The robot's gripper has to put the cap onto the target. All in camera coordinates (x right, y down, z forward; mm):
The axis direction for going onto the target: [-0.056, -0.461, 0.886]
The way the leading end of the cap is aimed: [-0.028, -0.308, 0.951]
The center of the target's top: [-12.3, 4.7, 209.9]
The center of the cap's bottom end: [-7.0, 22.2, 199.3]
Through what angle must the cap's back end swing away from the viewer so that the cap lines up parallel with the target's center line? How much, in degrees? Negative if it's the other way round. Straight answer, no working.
10
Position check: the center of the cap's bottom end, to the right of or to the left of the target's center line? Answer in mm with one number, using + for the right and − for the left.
4.3
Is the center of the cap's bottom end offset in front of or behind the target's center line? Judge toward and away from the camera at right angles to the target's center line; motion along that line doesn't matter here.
Behind
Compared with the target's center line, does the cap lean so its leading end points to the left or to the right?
Right
